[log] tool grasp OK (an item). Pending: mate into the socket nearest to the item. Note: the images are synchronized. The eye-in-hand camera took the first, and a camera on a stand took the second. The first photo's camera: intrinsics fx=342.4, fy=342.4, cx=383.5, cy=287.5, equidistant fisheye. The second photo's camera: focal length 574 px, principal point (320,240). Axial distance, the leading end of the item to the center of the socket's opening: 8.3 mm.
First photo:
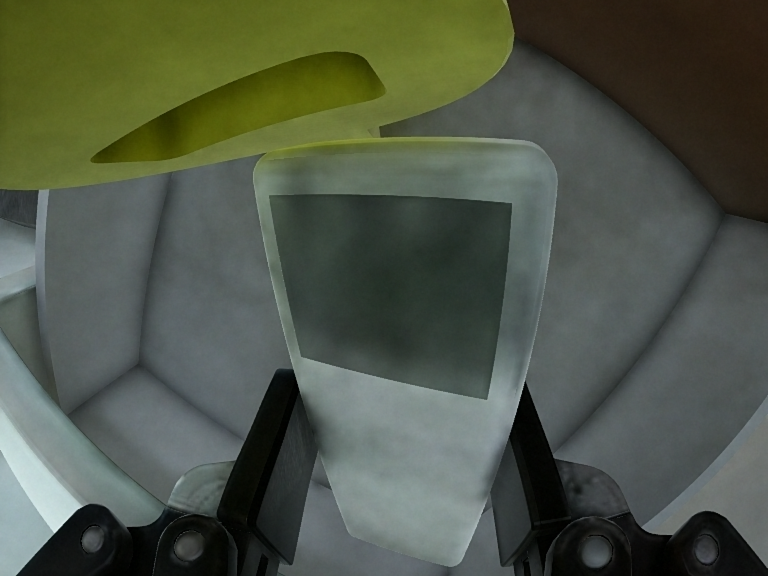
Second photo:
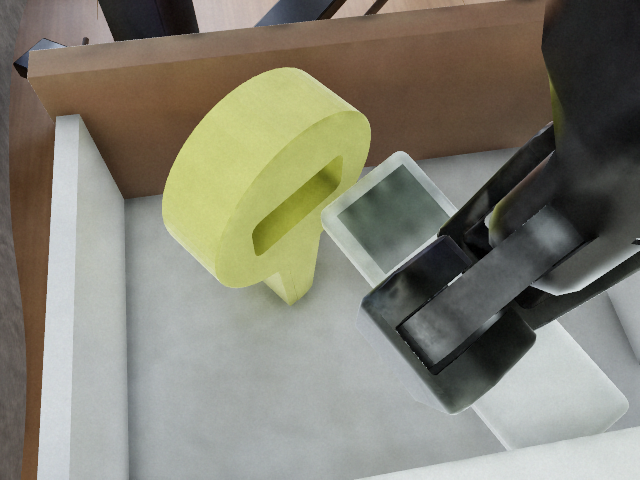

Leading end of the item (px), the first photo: (397,138)
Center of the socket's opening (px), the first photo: (224,119)
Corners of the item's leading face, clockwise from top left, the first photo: (246,154), (309,142), (544,141), (553,148)
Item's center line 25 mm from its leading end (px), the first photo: (404,300)
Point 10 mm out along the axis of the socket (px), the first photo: (233,182)
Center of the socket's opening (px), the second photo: (299,205)
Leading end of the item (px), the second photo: (358,185)
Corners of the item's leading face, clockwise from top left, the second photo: (317,211), (400,146), (396,161), (319,221)
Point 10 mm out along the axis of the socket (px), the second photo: (318,221)
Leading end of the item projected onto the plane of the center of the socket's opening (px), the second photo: (343,172)
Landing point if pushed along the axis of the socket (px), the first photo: (388,82)
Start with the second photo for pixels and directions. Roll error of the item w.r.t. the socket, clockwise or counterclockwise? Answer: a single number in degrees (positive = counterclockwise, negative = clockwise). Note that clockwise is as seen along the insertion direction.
14
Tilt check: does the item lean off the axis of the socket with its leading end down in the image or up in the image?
Up
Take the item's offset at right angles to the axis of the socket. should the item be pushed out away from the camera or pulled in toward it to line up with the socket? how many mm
pulled in toward the camera, 13.8 mm
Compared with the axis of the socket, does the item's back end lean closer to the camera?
No
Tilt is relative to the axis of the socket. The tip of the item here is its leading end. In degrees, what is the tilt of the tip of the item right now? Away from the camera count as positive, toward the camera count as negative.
-6°
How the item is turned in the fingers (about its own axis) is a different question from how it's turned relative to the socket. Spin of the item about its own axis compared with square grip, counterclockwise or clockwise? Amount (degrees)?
20° counterclockwise
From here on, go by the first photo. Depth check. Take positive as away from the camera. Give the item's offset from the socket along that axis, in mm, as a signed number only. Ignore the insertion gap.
-5.5
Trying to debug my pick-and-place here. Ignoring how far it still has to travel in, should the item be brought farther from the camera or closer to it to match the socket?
Farther
